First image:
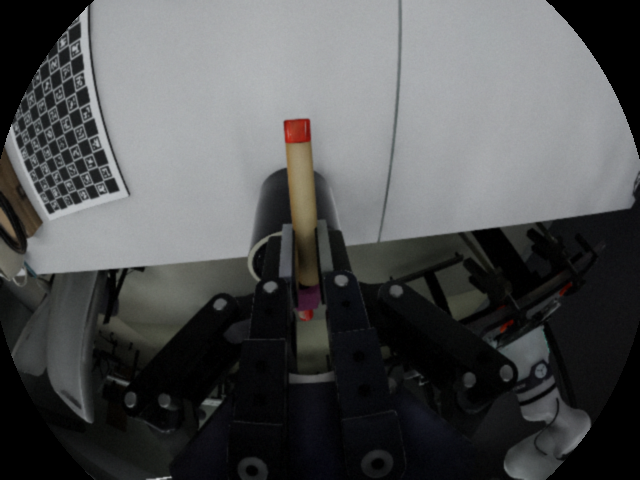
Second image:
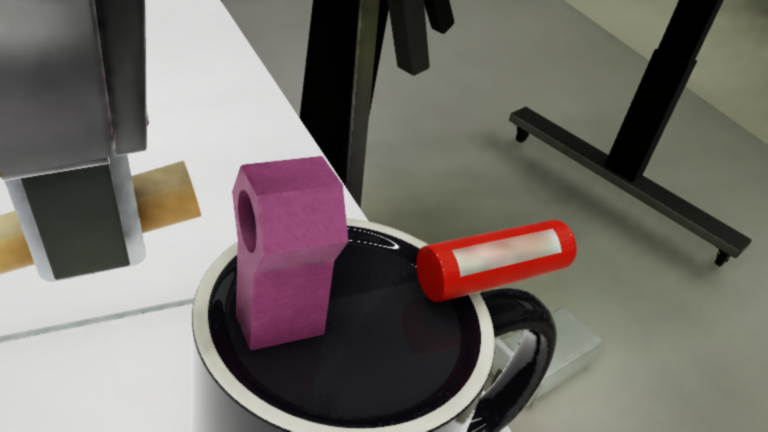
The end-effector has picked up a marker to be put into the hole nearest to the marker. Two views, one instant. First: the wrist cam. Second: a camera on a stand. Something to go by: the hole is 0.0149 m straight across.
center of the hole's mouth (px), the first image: (302, 279)
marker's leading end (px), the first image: (310, 278)
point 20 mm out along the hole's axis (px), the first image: (299, 259)
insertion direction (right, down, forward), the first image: [0.03, 0.70, 0.71]
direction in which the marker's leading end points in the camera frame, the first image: [0.05, 0.84, 0.54]
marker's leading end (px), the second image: (192, 188)
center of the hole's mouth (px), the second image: (247, 221)
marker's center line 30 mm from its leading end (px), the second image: (53, 229)
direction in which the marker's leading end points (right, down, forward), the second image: [0.91, -0.30, 0.27]
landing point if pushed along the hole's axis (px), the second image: (242, 182)
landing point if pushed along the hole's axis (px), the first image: (311, 288)

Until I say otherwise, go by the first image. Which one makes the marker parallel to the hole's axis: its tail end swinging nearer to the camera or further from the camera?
nearer

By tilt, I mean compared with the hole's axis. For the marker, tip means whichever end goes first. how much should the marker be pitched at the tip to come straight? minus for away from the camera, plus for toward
-13°

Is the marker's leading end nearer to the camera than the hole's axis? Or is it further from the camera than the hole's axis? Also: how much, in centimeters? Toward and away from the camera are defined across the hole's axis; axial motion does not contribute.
nearer, 0.78 cm

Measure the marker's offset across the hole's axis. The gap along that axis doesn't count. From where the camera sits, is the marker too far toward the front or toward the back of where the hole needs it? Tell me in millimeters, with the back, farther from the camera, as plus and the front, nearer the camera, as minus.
-7.8 mm

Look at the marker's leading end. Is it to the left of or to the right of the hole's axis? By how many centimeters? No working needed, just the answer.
right, 0.47 cm
